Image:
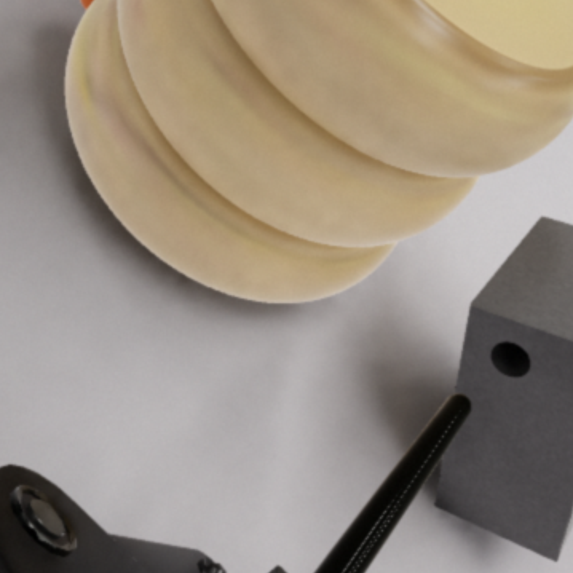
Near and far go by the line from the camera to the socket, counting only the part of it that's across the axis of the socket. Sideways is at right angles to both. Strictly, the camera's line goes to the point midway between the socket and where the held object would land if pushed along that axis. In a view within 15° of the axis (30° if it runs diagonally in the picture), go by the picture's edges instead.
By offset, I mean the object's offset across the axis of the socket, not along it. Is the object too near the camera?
Yes

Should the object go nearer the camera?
No

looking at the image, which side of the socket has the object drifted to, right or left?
left
